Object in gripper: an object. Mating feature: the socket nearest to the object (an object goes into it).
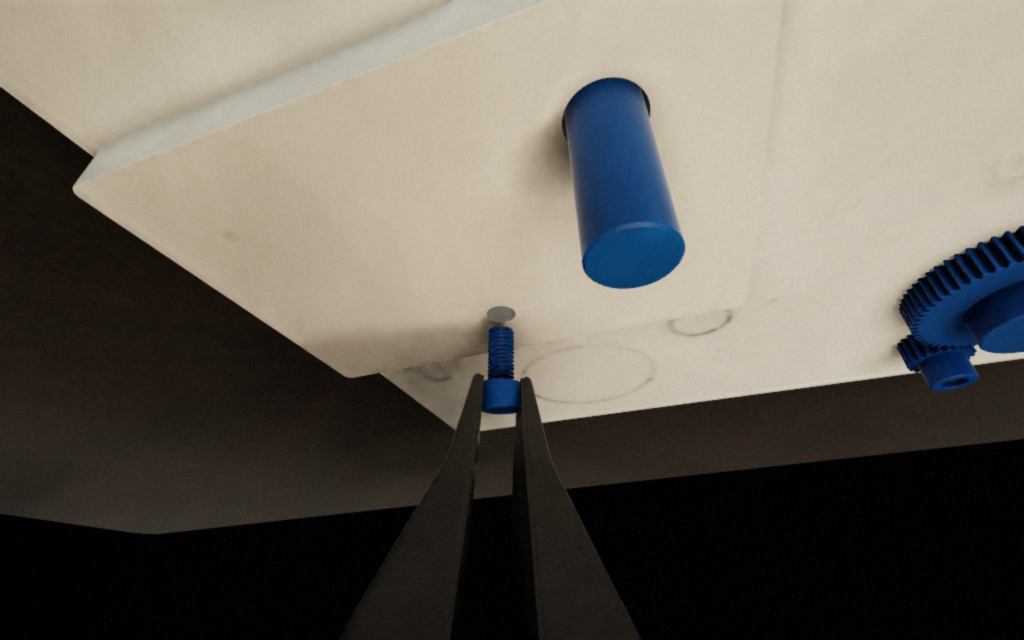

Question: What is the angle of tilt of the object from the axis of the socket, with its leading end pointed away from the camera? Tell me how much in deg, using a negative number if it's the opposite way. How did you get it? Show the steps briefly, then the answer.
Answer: If it were straight, the object would be seen about 58° from end-on
It's seen about 69° from end-on
Its rear end leans 69 - 58 = 11° farther from the camera, so its leading end points closer to the camera
Answer: -11

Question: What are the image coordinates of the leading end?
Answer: x=501, y=330

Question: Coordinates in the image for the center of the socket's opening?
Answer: x=501, y=314

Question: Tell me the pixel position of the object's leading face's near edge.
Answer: x=501, y=326

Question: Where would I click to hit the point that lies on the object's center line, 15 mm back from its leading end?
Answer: x=500, y=376

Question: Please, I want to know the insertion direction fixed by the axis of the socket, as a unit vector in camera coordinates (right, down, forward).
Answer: [-0.01, -0.84, 0.55]

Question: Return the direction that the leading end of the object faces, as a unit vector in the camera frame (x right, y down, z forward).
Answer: [0.00, -0.92, 0.39]

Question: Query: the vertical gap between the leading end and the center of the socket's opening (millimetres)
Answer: 6.4

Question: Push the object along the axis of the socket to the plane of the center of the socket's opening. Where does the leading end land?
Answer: x=501, y=314
